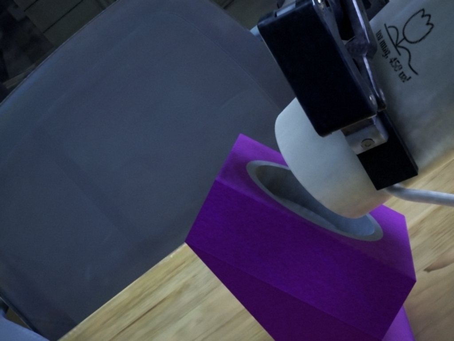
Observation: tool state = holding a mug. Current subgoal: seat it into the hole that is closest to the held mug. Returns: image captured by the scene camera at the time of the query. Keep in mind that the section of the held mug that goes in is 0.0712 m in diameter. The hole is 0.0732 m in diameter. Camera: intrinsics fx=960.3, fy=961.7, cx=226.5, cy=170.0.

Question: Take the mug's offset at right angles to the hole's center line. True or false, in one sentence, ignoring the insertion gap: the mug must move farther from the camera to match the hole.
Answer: True, it must move farther from the camera.
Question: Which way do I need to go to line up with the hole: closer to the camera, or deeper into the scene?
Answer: Deeper into the scene.
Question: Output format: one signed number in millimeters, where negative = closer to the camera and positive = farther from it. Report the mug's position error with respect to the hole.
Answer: -20.0
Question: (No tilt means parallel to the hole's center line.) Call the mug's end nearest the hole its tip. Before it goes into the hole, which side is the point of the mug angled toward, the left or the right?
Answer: It's angled toward the left.
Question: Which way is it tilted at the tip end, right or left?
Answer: left
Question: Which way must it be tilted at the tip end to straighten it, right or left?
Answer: right
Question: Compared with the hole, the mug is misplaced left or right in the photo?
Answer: Left
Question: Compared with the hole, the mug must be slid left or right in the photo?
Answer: Right
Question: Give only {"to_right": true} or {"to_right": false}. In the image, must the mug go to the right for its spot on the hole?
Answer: {"to_right": true}
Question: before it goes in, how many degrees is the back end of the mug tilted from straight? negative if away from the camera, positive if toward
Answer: +13°
